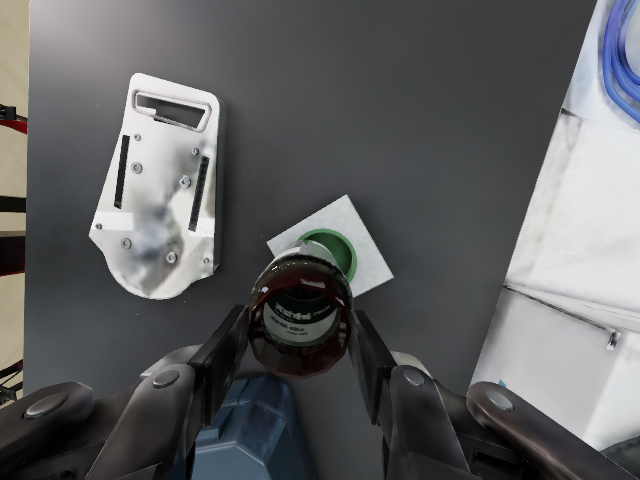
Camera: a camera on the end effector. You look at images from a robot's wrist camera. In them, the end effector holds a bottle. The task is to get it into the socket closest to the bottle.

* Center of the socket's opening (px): (322, 262)
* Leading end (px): (305, 268)
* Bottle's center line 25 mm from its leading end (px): (305, 275)
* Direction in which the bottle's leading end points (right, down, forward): [-0.05, -0.12, 0.99]
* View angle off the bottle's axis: 15°
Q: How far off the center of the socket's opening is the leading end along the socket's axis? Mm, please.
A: Can't tell exactly when looking along the axis: about 1 to 22 mm. A look from the side would settle it.
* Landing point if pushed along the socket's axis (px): (306, 267)
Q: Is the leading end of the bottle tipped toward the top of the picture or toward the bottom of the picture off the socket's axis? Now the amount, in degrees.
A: 1° up
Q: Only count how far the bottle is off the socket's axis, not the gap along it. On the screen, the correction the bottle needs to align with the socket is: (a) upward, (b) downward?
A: (a) upward
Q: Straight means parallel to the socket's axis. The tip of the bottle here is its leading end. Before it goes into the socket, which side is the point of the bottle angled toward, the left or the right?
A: It's angled toward the left.
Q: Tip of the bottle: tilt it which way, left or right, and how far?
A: 10° to the right
